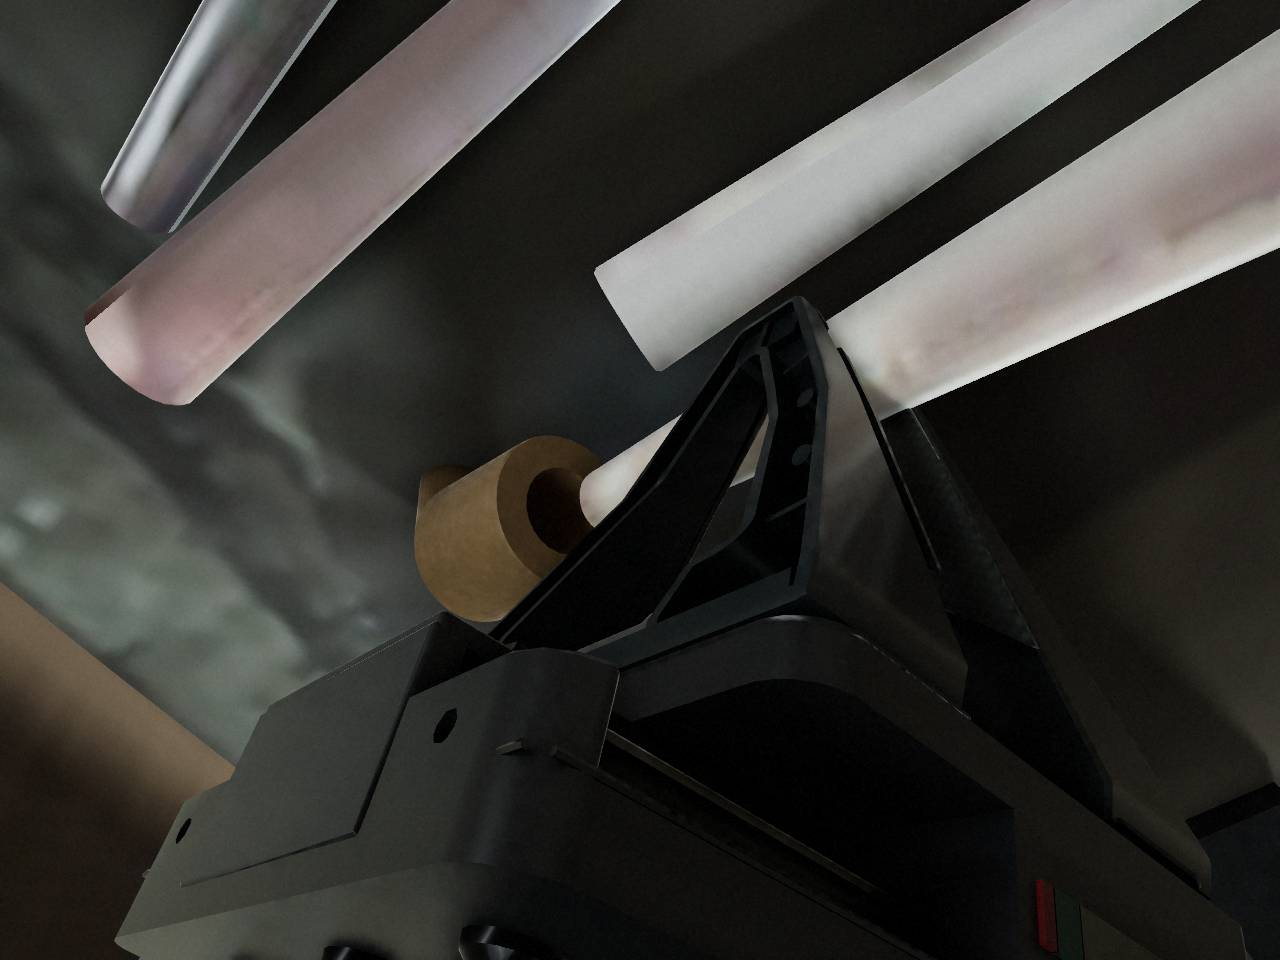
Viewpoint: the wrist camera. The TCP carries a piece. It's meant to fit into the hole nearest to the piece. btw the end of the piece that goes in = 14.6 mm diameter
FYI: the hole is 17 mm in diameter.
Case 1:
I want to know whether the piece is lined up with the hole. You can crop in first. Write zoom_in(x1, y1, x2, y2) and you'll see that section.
zoom_in(480, 400, 700, 620)
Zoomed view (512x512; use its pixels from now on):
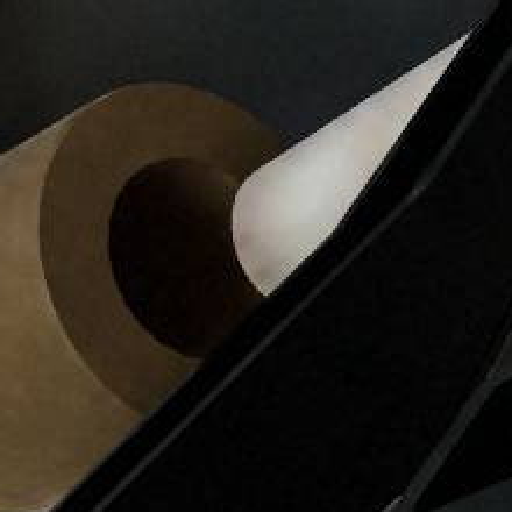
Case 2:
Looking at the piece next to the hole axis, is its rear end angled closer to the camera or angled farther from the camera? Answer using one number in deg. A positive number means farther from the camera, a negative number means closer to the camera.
3
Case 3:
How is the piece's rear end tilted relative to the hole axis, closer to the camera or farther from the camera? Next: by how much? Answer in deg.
3 degrees farther
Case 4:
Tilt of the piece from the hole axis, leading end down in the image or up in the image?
Down
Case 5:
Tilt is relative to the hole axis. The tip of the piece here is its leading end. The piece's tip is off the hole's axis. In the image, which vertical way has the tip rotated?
Down
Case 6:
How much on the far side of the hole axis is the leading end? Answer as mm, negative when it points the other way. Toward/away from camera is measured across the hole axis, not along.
7.5
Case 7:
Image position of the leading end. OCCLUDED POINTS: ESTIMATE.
(290, 243)
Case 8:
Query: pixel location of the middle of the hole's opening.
(197, 257)
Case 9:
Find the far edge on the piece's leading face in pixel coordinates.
(341, 219)
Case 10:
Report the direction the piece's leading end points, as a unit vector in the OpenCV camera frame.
[-0.64, 0.35, 0.69]
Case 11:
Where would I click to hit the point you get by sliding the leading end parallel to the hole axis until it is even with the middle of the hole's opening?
(272, 251)
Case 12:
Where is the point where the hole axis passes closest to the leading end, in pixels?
(215, 249)
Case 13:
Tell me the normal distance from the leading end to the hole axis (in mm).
7.8
